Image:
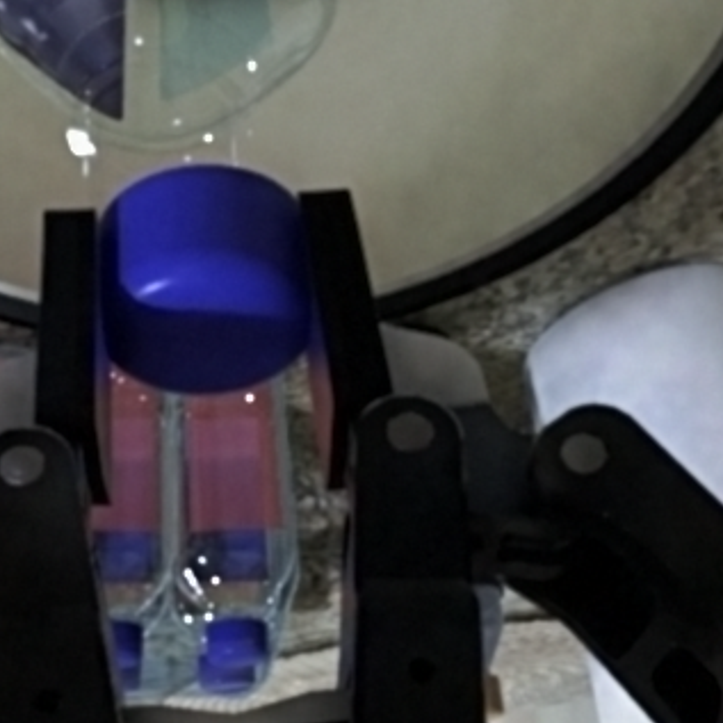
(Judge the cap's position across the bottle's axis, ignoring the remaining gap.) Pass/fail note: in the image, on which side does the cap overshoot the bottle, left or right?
Right
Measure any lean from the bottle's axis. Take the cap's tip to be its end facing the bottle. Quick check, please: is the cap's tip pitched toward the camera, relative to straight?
No
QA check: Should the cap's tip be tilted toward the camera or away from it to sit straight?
The tip should be tilted 6° toward the camera.
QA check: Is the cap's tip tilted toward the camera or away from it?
The tip is tilted 6° away from the camera.
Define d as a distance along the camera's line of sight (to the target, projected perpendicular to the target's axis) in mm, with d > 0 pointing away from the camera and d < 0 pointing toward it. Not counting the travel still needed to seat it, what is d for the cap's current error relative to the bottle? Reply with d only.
-8
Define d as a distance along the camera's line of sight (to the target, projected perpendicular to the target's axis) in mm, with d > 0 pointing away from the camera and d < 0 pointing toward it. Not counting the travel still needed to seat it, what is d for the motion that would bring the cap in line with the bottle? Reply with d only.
8
